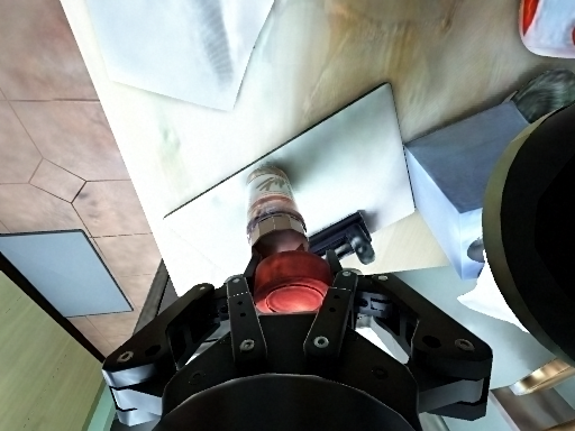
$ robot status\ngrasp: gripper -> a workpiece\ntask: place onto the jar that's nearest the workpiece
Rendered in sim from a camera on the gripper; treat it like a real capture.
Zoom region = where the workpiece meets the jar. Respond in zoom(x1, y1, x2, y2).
zoom(190, 200, 350, 360)
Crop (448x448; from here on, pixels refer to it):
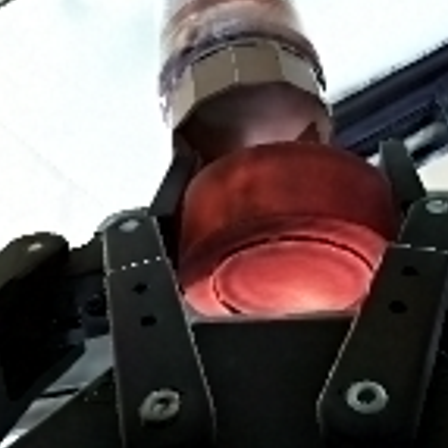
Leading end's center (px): (289, 212)
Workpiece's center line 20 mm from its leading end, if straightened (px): (305, 280)
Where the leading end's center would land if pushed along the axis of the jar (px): (273, 147)

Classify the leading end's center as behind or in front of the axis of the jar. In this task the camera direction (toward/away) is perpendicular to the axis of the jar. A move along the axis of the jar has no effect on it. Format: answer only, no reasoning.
Behind

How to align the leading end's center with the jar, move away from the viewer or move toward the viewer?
Toward

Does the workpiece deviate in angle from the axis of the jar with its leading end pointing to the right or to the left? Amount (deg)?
Right, 10 degrees

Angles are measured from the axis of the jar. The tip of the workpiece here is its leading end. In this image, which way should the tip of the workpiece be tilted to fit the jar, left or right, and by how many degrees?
Left, 10 degrees
